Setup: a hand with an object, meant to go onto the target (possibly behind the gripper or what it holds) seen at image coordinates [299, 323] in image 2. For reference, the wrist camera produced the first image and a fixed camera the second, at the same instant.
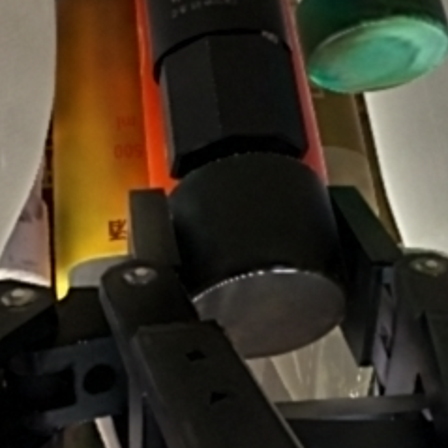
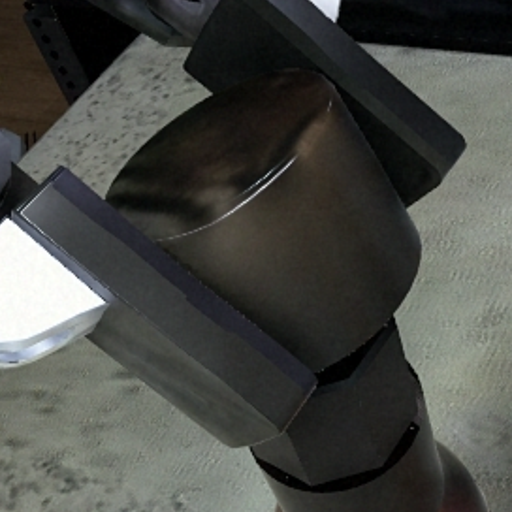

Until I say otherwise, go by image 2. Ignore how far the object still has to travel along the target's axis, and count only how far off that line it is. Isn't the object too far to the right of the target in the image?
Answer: Yes
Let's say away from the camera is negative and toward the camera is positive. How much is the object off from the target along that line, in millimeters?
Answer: +2 mm
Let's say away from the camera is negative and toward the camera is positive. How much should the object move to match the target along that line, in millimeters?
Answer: -2 mm
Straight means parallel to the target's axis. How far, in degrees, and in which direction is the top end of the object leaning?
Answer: 13° to the left
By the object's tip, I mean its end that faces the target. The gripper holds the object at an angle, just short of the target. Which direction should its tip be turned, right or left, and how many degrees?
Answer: Left, 13 degrees
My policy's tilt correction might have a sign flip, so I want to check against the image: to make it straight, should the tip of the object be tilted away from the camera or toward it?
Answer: The tip should be tilted away from the camera.
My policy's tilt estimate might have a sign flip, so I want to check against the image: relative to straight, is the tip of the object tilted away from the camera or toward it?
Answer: The tip is tilted toward the camera.
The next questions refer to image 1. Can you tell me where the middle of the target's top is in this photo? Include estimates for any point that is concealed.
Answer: (238, 163)
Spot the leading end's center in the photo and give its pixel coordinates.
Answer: (244, 209)
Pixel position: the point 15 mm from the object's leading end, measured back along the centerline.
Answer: (255, 271)
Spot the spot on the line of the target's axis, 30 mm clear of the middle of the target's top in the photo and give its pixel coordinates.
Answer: (258, 308)
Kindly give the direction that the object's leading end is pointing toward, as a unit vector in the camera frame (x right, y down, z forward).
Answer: [-0.06, -0.79, 0.61]
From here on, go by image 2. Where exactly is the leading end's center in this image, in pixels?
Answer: (309, 289)
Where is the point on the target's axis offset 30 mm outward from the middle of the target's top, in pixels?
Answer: (242, 171)
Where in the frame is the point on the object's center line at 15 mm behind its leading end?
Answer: (253, 209)
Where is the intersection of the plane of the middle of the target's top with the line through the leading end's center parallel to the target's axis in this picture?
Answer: (323, 328)
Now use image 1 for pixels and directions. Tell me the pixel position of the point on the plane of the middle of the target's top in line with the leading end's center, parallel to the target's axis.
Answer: (238, 170)
